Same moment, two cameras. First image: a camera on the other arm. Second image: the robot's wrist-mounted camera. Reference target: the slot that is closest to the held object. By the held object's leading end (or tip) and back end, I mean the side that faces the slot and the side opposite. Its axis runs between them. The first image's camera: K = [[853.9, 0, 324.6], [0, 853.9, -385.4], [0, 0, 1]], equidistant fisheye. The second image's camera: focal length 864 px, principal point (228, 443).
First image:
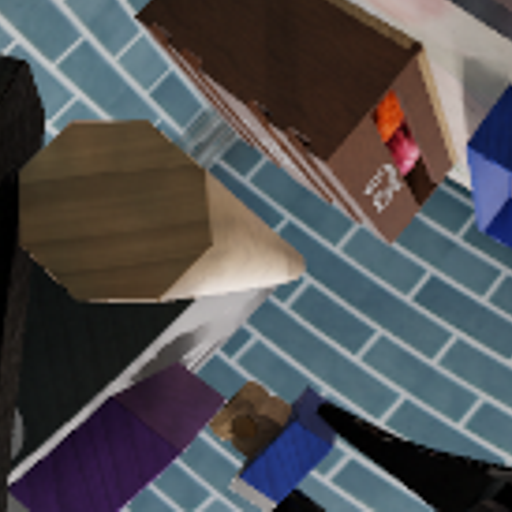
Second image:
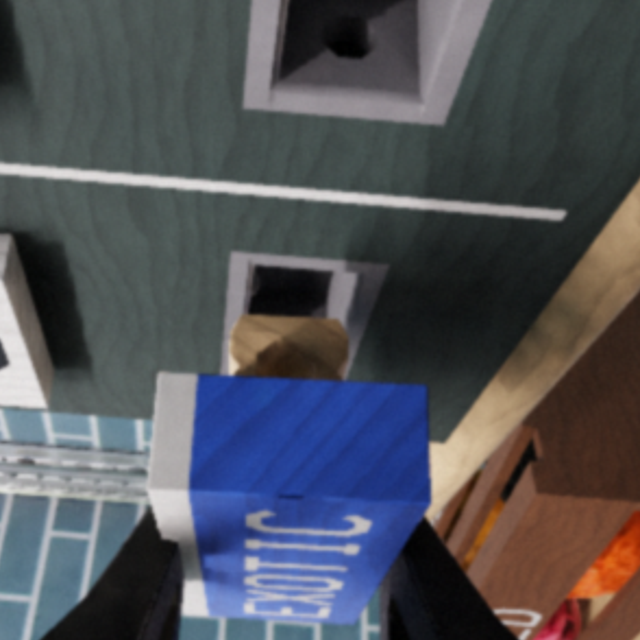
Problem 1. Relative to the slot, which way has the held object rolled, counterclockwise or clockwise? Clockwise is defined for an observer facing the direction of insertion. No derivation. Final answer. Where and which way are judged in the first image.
counterclockwise

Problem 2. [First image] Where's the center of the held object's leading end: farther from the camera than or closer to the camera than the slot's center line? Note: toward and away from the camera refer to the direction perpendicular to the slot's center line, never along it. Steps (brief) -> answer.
The first image: leading end at (229, 401), slot at (201, 360)
The second image: leading end at (284, 371), slot at (293, 328)
Let g be the gap along the axis, d the offset away from the first image's camera, and s the offset to the right in the first image
s ≈ -6.1 mm
In the first image it looks 18.3 mm out along the axis: 1.0 g + 0.03 d = 18.3
In the second image it looks 7.4 mm out along the axis: 0.87 g + 0.48 d + 0.13 s = 7.4
Solving: g = 18.8 mm, d = -17.0 mm
=> closer

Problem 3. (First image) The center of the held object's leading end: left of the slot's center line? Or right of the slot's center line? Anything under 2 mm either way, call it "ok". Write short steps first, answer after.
Leading end at (229, 401), slot at (201, 360)
Gap along the axis ≈ 18.8 mm
Pushed straight in, it lands at (189, 370)
Its miss has a component of 14.9 px left
Scale that way ≈ 2.45 px/mm
Offset = 14.9 / 2.45 = 6.1 mm
=> left

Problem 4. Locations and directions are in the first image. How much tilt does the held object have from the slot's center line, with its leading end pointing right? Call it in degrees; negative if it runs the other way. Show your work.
Leading end at (229, 401)
30 mm back along its center line: (294, 447)
If it were straight, that would be at (294, 447)
The difference has a component of 0.1 px right
At about 2.55 px/mm, that's 0.1 / 2.55 = 0.0 mm
Its back end leans asin(0.0 / 30) = 0° that way
=> 0

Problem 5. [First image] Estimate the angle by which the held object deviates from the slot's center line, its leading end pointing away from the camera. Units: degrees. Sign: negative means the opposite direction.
0
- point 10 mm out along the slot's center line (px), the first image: (221, 376)
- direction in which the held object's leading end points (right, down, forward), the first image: [-0.79, -0.44, 0.43]
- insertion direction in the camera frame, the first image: [-0.79, -0.45, 0.43]
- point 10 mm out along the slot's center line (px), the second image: (292, 373)
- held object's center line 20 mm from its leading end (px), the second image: (280, 479)
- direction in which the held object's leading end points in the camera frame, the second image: [0.06, -0.92, 0.38]
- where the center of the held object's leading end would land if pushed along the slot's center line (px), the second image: (288, 279)
